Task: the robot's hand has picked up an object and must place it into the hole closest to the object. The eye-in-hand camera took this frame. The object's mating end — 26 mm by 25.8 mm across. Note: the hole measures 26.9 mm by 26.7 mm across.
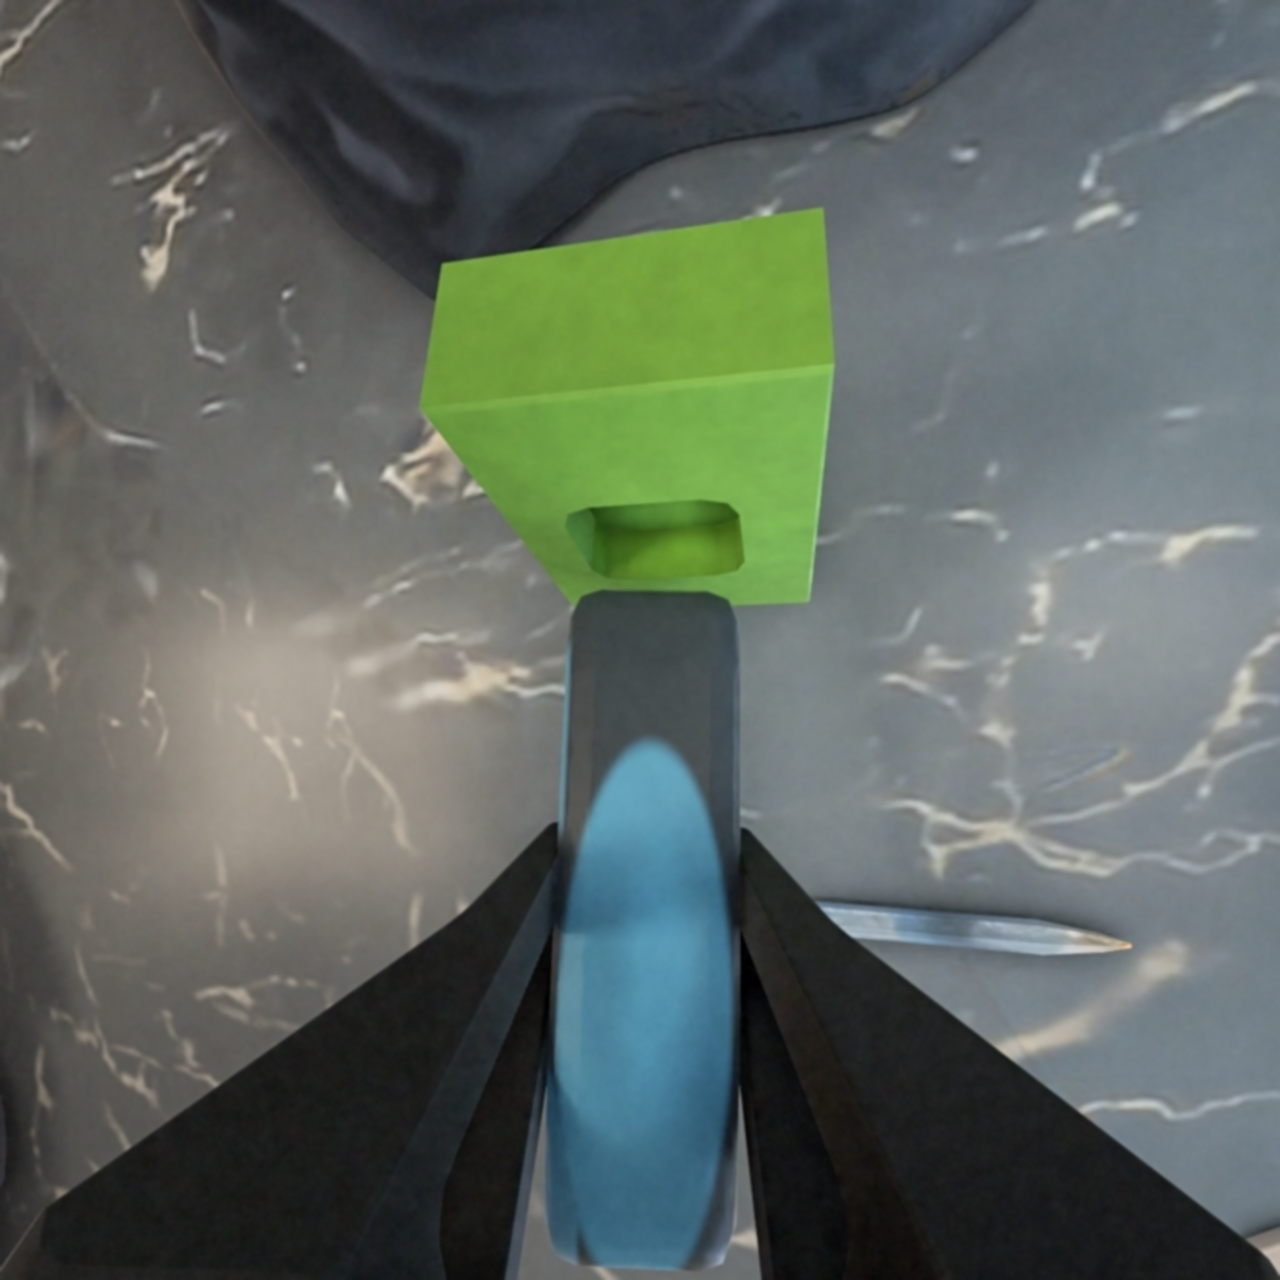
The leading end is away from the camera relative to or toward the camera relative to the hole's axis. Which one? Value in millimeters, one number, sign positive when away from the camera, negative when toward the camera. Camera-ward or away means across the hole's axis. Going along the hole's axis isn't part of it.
4.1
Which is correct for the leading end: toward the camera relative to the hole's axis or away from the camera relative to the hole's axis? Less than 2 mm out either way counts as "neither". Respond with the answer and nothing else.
away
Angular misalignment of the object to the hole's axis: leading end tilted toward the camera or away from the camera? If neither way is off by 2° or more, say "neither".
toward
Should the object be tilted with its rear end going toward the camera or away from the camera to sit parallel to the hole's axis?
toward
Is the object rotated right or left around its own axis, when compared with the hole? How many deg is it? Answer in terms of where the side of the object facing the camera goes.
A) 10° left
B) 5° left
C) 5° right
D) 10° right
D
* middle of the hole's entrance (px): [658, 544]
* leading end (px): [654, 600]
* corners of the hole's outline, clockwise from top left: [554, 509], [737, 496], [746, 574], [599, 581]
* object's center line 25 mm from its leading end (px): [651, 754]
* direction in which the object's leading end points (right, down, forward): [0.03, -0.98, 0.19]
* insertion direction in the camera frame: [0.03, -0.95, 0.32]
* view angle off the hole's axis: 63°
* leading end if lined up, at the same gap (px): [657, 591]
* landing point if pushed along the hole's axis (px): [656, 555]
